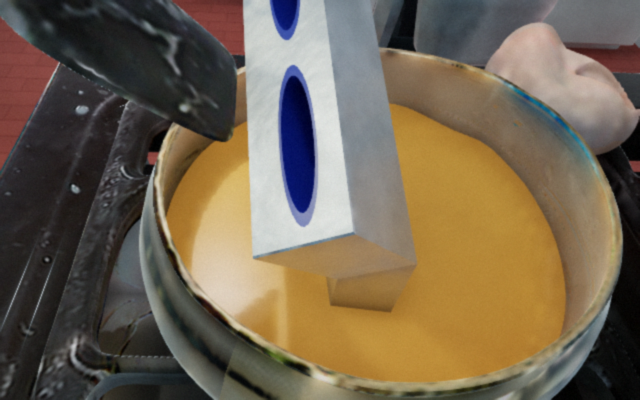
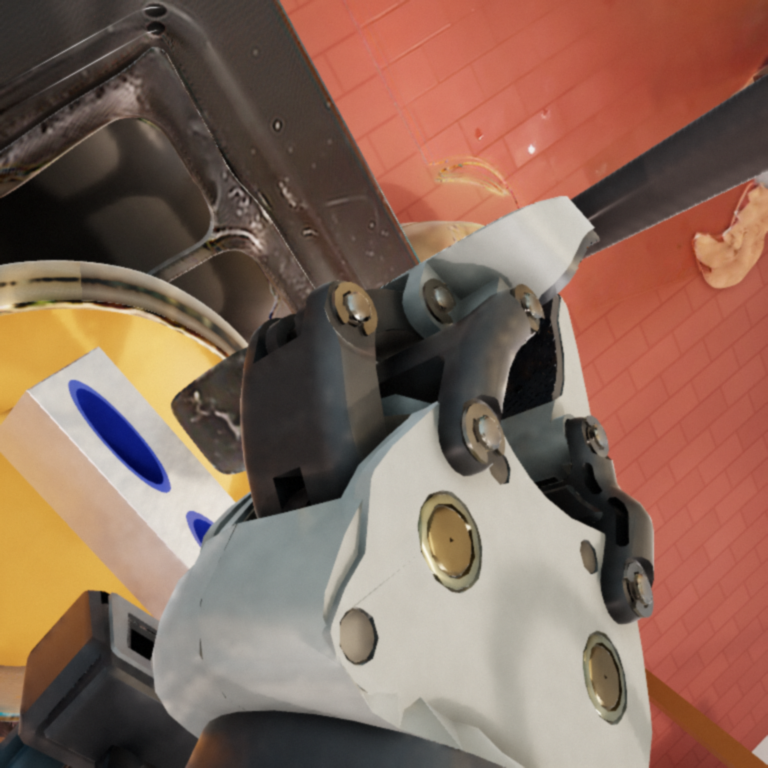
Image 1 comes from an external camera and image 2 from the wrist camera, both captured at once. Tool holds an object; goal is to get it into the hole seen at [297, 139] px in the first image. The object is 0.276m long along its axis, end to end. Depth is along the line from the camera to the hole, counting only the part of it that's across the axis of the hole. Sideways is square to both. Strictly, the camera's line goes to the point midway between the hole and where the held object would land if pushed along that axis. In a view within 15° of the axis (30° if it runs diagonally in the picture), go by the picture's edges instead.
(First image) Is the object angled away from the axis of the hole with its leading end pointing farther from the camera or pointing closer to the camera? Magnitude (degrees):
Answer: 9° closer
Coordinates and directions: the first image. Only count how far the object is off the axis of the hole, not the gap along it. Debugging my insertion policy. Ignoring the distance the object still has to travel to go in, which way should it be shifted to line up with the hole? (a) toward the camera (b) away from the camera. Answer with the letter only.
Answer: a
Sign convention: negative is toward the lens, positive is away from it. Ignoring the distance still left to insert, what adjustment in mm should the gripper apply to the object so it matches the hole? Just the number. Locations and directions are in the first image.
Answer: -25.5
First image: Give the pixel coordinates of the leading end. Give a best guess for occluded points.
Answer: [236, 100]
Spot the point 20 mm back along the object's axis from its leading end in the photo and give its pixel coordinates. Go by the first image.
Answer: [181, 65]
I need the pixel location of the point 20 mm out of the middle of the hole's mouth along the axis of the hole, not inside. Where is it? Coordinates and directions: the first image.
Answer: [254, 108]
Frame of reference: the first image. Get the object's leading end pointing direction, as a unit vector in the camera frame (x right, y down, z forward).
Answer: [0.60, 0.32, 0.73]
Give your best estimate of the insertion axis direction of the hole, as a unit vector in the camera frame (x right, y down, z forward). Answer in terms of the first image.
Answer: [0.49, 0.27, 0.83]
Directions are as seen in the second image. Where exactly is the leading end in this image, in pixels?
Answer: [193, 442]
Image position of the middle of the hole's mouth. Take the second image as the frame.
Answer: [120, 436]
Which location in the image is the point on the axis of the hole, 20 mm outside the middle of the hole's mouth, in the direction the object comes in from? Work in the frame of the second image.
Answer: [142, 417]
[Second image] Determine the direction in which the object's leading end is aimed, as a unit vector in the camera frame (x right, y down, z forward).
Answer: [-0.74, 0.37, 0.56]
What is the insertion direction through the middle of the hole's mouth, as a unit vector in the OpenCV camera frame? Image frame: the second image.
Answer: [-0.63, 0.38, 0.68]
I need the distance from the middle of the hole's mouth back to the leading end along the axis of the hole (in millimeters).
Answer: 4.7
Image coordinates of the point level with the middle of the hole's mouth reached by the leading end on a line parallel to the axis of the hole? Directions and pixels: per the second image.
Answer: [188, 446]
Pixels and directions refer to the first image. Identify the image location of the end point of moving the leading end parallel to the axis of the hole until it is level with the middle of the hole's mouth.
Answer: [245, 107]
